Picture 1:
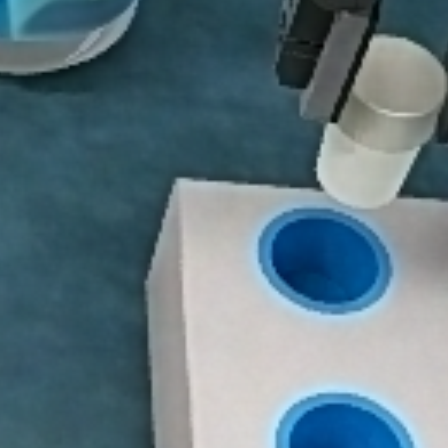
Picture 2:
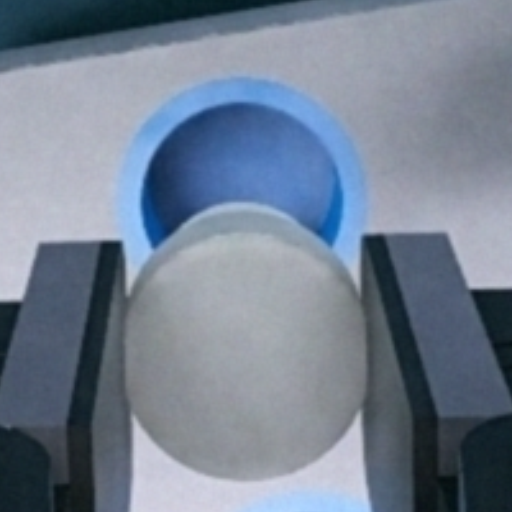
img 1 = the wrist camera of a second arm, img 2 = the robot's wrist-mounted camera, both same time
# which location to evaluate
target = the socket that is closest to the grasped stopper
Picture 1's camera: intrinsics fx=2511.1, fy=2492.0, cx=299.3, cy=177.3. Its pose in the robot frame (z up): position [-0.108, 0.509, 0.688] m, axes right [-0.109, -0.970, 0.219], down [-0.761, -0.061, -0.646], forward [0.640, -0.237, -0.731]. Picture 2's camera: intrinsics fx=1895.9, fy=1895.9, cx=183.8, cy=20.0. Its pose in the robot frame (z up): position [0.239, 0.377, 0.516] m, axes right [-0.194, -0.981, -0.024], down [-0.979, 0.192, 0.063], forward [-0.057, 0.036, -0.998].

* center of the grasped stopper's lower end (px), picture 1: (357, 178)
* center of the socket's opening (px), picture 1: (324, 259)
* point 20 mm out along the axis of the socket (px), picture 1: (347, 197)
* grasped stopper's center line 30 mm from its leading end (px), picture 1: (395, 73)
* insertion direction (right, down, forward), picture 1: [-0.22, 0.65, 0.73]
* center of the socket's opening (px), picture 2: (241, 202)
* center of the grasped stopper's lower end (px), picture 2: (241, 285)
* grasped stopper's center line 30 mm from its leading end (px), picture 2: (245, 359)
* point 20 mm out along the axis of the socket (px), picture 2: (243, 234)
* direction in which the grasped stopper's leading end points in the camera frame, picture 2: [0.02, -0.06, 1.00]
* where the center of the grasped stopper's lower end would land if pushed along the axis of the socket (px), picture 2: (239, 232)
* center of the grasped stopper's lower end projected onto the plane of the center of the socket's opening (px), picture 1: (322, 271)
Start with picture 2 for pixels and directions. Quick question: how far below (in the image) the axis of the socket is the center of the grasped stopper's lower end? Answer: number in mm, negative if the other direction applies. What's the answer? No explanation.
3.3
